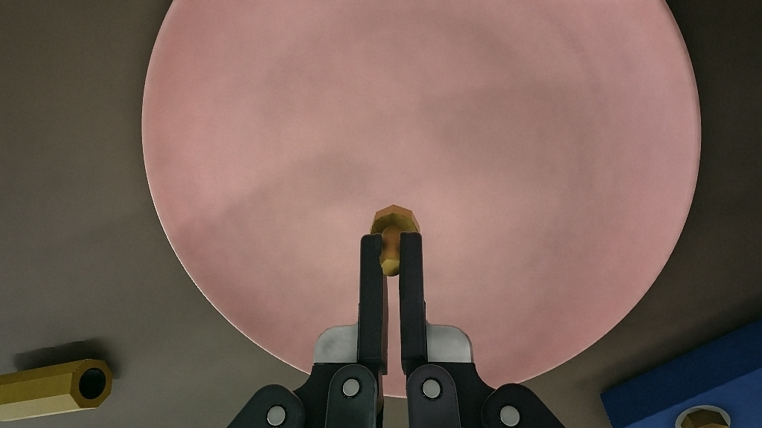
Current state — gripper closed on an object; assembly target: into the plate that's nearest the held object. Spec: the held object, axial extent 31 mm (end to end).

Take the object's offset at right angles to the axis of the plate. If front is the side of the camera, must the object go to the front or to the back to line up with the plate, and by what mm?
To the front, 8 mm.
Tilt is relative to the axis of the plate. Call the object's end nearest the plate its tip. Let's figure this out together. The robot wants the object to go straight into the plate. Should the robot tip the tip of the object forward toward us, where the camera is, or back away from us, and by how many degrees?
Forward toward us, 4 degrees.
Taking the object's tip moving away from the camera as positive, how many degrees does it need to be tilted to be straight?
-4°
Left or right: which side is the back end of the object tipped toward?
Right
